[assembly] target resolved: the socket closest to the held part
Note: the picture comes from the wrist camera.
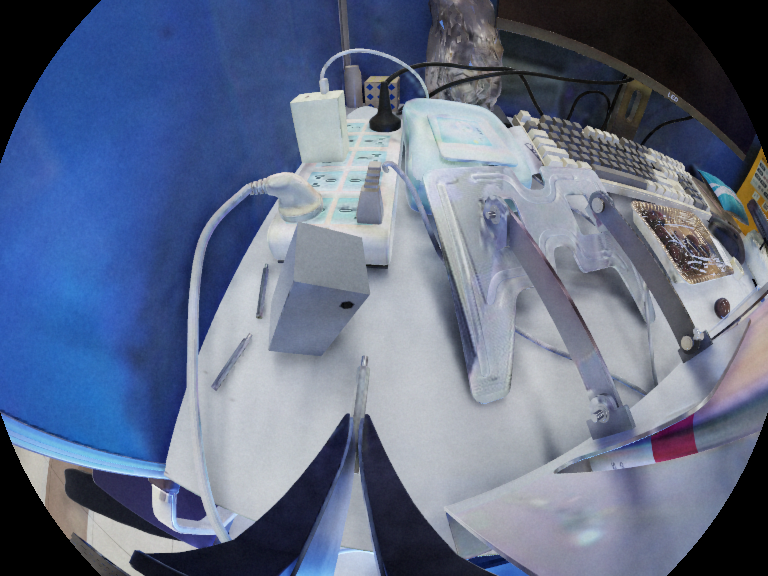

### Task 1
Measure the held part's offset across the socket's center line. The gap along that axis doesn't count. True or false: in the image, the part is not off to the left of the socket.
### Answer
True

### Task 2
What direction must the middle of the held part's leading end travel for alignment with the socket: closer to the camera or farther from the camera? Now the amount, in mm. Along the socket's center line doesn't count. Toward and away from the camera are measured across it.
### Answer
5.1 mm closer

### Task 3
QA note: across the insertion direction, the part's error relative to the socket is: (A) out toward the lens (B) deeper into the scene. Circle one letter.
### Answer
B

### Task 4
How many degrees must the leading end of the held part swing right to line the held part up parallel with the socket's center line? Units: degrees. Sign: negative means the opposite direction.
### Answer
-13.2
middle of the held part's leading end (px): [365, 357]
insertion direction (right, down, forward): [-0.15, -0.81, 0.57]
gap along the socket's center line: 24.2 mm
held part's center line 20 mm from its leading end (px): [359, 400]
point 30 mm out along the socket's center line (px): [353, 367]
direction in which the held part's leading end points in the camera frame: [0.08, -0.73, 0.68]
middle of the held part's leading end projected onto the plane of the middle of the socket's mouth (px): [359, 309]
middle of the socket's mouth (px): [346, 305]

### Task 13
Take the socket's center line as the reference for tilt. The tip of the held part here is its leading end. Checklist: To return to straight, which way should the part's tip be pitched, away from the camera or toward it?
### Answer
The tip should be pitched 7.1° toward the camera.
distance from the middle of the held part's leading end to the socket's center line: 7.5 mm
